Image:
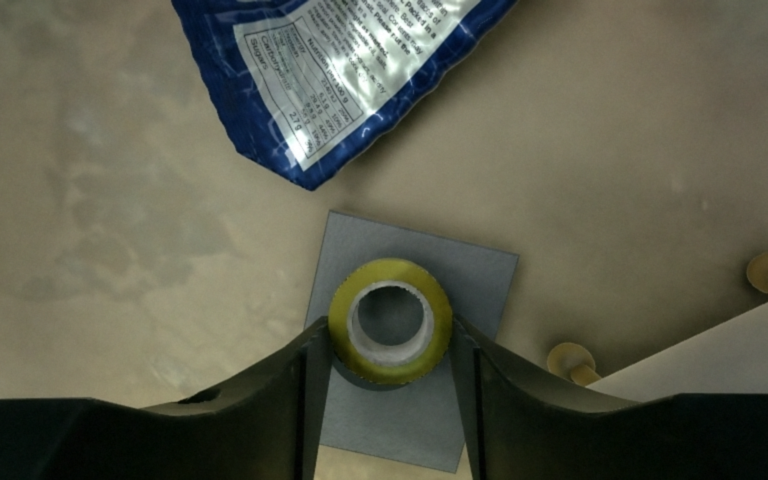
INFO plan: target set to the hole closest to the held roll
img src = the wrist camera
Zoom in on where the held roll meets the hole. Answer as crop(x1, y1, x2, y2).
crop(180, 140, 520, 480)
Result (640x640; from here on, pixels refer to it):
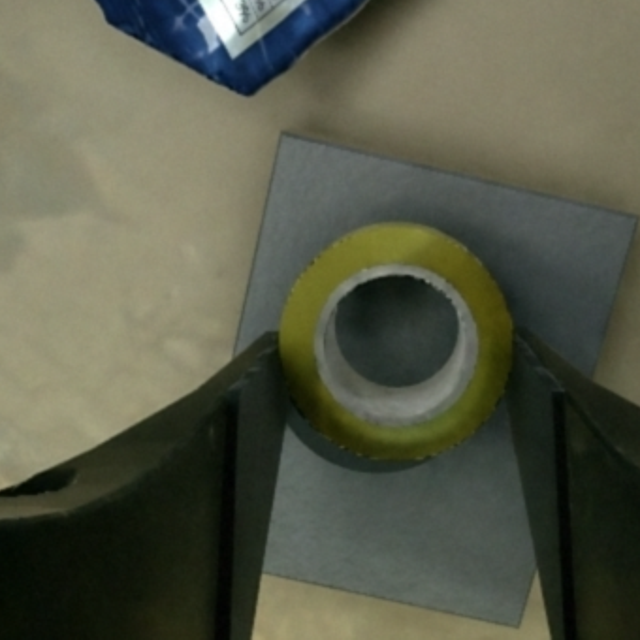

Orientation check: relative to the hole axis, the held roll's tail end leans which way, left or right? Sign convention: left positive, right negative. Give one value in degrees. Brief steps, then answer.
Leading end at (396, 325)
10 mm back along its center line: (396, 336)
If it were straight, that would be at (397, 341)
The difference has a component of 1.3 px left
At about 4.6 px/mm, that's 1.3 / 4.6 = 0.3 mm
Its tail end leans asin(0.3 / 10) = 2° that way, so its leading end points right
Final answer: 2

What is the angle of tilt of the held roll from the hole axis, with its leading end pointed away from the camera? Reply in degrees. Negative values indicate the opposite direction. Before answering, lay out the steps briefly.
If it were straight, the held roll would be seen about 20° from end-on
It's seen about 13° from end-on
Its tail end leans 20 - 13 = 7° closer to the camera, so its leading end points farther from the camera
Final answer: 7

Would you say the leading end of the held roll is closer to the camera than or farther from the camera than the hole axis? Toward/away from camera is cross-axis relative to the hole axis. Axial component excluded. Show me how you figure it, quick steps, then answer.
Leading end at (396, 325), hole at (377, 375)
Gap along the axis ≈ 10.8 mm
Pushed straight in, it lands at (395, 310)
Its miss has a component of 64.3 px closer to the camera
Scale that way ≈ 3.82 px/mm
Offset = 64.3 / 3.82 = 16.8 mm
Final answer: Closer

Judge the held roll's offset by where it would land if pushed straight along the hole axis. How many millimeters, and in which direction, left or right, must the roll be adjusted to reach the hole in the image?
4.7 mm, left

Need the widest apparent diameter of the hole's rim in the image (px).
210 px

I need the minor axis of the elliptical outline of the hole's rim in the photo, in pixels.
199 px

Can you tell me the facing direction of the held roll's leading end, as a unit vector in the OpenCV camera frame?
[0.03, -0.02, 1.00]
